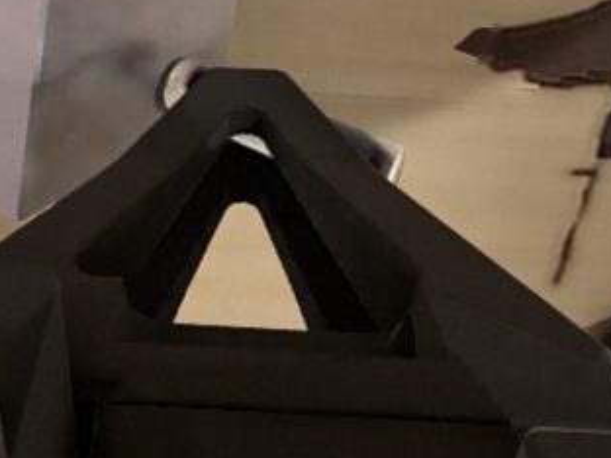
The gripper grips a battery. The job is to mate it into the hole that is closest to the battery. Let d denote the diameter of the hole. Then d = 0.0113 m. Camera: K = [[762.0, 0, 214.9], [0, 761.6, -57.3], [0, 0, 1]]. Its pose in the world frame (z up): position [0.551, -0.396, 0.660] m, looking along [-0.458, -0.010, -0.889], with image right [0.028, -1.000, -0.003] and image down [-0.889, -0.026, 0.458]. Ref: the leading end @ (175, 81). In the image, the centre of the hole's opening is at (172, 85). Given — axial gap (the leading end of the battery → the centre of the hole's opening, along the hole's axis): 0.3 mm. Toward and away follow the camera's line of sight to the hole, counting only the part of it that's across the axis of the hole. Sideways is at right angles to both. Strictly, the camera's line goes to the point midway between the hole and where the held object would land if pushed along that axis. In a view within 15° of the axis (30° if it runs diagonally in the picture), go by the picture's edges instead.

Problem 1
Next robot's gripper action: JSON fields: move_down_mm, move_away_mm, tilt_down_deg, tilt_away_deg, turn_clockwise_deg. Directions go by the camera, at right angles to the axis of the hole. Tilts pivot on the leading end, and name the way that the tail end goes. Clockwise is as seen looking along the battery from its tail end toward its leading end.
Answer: {"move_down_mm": 0.7, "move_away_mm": 0.2, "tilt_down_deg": 0, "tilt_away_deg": 0, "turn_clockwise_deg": 0}
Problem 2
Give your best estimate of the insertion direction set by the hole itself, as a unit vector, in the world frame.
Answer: [-0.02, 0.83, -0.55]
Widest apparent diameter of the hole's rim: 61 px
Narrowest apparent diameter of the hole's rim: 29 px
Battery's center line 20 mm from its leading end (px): (265, 121)
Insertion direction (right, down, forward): [-0.83, -0.26, 0.49]
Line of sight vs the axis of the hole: 61°
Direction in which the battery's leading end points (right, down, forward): [-0.83, -0.26, 0.49]
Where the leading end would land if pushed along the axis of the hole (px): (173, 81)
